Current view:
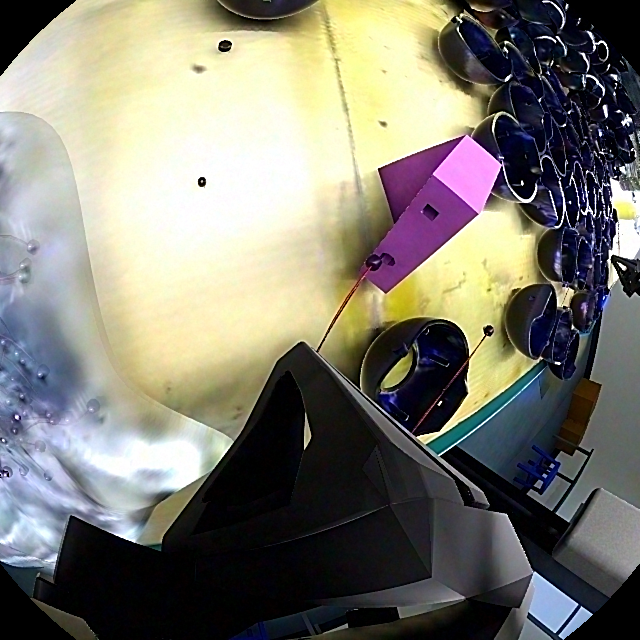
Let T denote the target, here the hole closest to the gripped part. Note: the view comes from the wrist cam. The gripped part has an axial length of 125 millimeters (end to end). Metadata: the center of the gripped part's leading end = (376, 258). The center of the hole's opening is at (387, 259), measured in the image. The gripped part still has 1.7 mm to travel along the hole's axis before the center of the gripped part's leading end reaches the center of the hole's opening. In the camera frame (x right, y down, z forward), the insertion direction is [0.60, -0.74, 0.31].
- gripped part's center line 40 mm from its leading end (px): (320, 336)
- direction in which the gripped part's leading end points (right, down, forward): [0.56, -0.77, 0.29]
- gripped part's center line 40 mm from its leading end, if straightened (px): (316, 332)
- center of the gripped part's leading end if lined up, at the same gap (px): (385, 262)
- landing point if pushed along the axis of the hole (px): (378, 255)
